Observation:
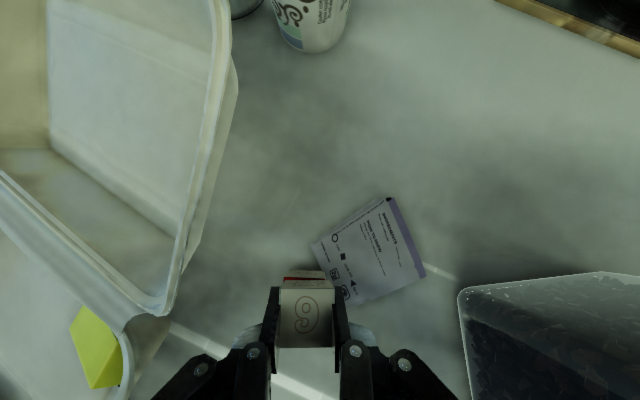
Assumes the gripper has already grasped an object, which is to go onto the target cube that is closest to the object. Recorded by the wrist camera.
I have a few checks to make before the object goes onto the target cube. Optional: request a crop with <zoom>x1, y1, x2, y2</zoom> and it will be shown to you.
<zoom>260, 250, 360, 350</zoom>
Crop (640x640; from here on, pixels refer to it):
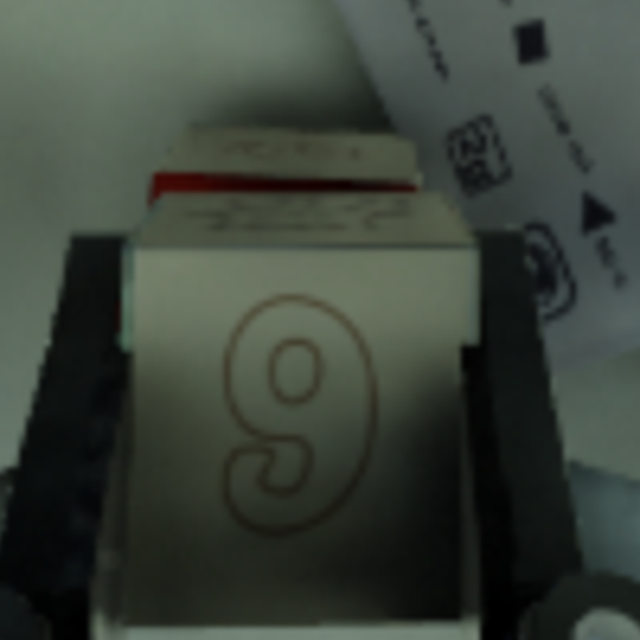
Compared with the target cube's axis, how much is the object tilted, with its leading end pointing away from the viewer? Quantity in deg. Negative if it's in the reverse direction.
4
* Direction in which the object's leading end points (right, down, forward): [-0.04, 0.19, 0.98]
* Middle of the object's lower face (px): (303, 344)
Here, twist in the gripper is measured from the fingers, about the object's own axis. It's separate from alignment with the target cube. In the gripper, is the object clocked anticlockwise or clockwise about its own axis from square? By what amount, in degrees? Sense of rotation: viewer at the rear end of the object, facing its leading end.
0°
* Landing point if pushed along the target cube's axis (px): (306, 324)
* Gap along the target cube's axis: 6.8 mm
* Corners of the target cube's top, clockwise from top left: (149, 170), (422, 181), (412, 474), (133, 464)
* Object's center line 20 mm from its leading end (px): (301, 398)
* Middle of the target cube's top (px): (279, 321)
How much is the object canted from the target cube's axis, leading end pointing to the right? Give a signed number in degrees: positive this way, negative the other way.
-1
